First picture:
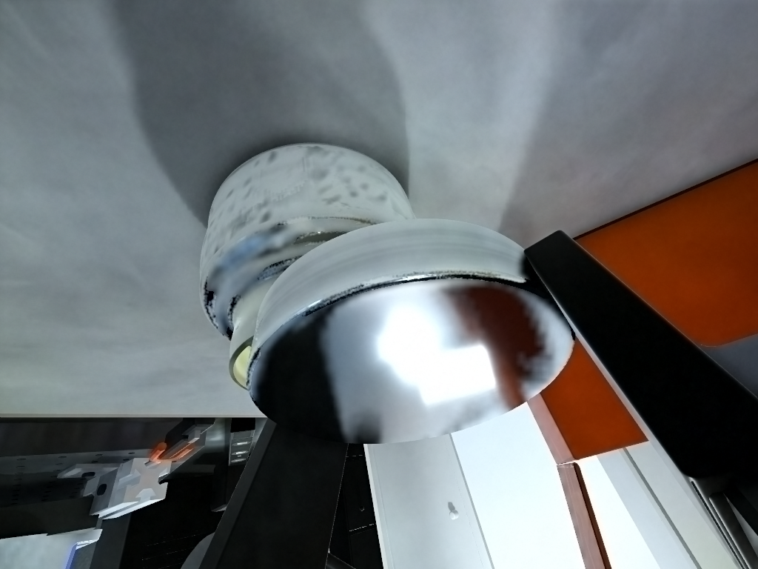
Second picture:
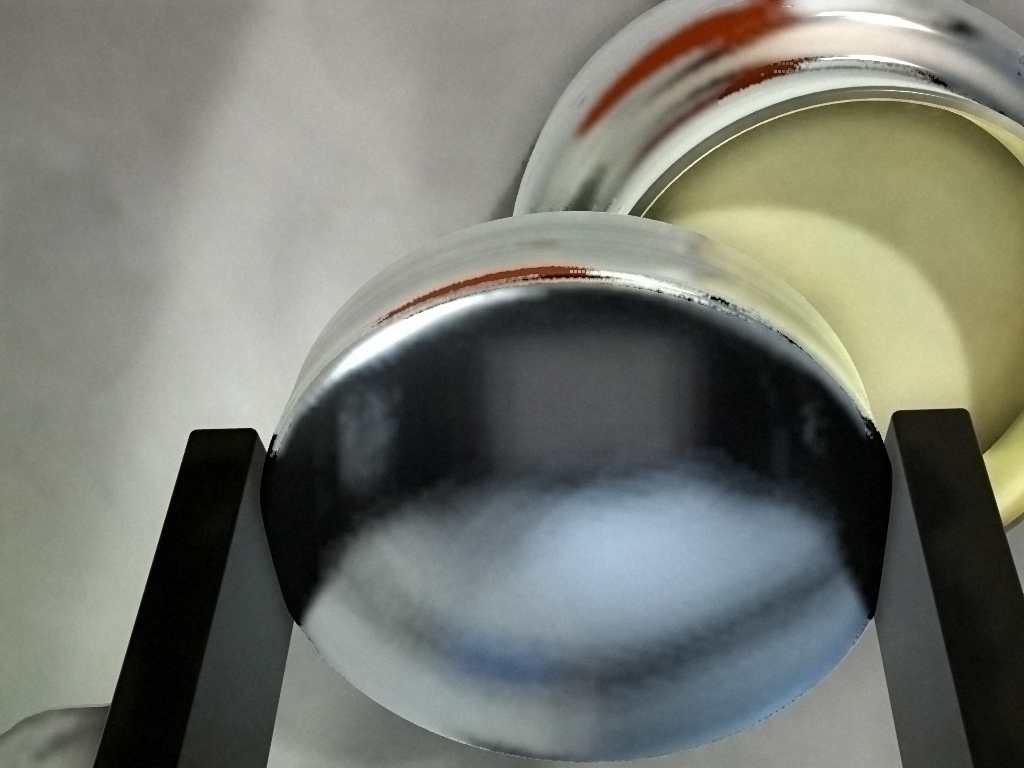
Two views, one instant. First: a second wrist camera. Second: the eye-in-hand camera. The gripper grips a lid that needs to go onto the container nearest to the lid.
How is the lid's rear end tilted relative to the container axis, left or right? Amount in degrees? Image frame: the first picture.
Left, 5.6 degrees
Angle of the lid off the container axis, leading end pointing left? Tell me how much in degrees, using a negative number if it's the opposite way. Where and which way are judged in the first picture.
-5.6
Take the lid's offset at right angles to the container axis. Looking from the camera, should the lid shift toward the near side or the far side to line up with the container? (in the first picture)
Far side
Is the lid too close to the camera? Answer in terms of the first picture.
Yes.
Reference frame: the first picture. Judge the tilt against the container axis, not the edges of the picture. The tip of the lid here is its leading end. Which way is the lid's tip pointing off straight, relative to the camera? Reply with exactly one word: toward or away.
away
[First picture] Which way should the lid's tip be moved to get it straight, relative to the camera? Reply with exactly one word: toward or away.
toward
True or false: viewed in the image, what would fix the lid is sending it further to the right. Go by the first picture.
False
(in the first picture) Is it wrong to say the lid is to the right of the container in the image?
No
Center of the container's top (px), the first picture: [334, 364]
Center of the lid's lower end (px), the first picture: [402, 336]
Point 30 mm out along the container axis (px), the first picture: [349, 477]
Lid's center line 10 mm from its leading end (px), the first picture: [410, 376]
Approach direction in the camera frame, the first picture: [-0.21, -0.78, 0.59]
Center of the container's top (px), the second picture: [847, 361]
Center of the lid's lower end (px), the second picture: [574, 479]
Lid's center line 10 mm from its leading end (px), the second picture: [572, 539]
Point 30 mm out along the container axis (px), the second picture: [926, 487]
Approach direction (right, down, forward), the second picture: [0.08, -0.37, 0.93]
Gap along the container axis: 8 mm
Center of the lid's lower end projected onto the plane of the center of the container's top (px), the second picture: [575, 448]
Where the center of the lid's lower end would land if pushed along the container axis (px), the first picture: [394, 308]
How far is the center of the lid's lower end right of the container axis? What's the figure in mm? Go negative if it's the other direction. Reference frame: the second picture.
-32
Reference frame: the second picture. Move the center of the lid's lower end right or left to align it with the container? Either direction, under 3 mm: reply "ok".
Right
